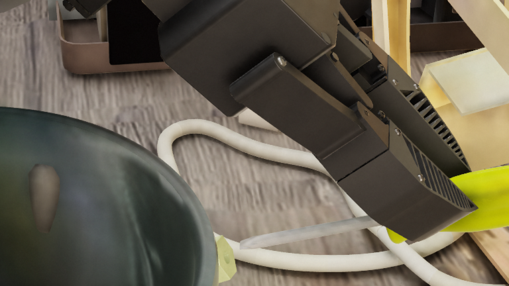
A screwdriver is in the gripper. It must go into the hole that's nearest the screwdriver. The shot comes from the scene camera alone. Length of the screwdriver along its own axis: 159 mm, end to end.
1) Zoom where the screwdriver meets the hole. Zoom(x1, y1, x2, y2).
zoom(180, 186, 280, 286)
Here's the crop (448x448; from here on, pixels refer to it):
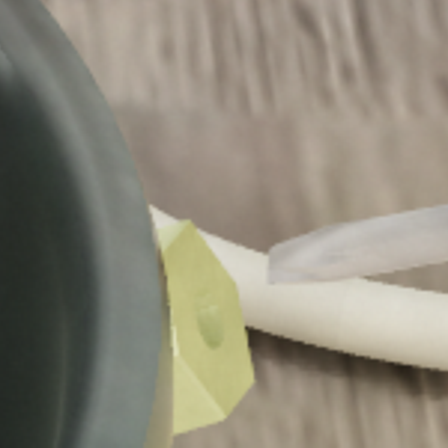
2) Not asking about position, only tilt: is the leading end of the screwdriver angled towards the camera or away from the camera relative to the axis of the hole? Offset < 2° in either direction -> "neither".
towards
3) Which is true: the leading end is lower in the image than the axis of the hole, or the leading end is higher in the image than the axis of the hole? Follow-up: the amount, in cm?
higher, 0.35 cm
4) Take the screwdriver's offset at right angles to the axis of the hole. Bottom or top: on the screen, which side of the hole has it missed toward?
top
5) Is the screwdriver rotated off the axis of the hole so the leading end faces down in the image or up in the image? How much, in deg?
up, 6.0°
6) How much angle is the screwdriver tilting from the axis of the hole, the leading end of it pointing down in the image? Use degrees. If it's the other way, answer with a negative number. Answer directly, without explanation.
-6.0
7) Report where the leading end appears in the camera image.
(268, 265)
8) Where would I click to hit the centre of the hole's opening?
(208, 318)
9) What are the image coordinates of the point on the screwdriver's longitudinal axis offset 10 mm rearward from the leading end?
(360, 248)
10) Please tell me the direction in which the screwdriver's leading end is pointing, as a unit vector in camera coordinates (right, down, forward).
[-0.95, 0.20, 0.25]
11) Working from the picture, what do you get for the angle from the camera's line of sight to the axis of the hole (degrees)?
68.1°
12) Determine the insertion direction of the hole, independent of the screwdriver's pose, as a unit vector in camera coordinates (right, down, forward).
[-0.90, 0.30, 0.32]
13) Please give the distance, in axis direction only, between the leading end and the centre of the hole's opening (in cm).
0.83 cm
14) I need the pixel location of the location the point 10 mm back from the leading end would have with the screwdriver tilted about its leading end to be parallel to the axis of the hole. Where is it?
(355, 239)
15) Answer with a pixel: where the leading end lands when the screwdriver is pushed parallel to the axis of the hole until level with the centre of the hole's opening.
(197, 286)
